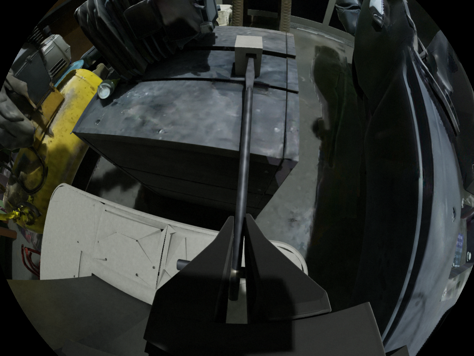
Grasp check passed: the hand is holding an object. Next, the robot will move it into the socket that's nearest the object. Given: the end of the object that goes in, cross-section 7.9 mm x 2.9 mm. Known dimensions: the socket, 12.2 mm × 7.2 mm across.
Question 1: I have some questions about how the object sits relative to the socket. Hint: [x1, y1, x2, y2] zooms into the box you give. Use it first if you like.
[180, 0, 280, 100]
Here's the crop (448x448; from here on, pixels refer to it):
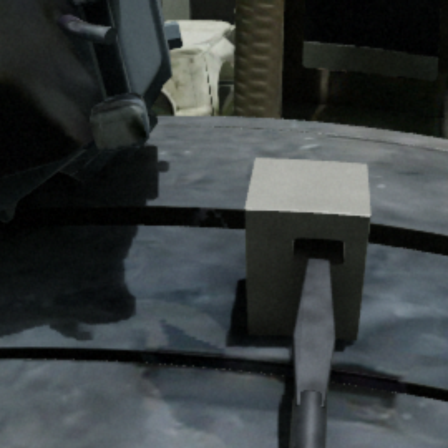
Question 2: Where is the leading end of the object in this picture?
[318, 259]
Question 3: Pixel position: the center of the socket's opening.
[318, 251]
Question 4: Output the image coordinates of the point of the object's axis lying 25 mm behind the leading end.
[314, 325]
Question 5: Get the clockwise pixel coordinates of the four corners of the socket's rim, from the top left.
[292, 237], [345, 240], [343, 265], [291, 262]
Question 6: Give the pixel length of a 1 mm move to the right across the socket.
4.3
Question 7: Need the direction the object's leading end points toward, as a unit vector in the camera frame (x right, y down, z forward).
[0.08, -0.97, 0.23]
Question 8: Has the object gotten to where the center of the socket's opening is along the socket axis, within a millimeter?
Yes
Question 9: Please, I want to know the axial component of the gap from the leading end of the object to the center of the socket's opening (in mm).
1
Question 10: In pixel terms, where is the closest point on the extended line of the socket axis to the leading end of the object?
[318, 252]
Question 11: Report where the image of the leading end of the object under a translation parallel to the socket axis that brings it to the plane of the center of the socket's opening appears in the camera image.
[318, 258]
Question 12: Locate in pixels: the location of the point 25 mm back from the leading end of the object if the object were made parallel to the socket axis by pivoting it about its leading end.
[316, 315]
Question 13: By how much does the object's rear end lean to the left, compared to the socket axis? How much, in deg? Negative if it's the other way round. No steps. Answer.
0.4
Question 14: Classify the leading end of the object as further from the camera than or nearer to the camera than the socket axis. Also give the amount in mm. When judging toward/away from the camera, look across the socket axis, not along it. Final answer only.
2 mm further
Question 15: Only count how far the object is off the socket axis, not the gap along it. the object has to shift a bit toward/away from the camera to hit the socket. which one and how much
toward, 2 mm
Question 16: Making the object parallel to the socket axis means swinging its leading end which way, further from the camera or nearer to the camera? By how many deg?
7.1° further
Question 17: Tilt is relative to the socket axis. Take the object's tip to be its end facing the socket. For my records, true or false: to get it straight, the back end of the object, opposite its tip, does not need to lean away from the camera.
True
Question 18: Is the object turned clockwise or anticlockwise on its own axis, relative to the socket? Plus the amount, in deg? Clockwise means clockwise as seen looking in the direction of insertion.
1.0° clockwise
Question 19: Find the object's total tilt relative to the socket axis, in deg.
7.1
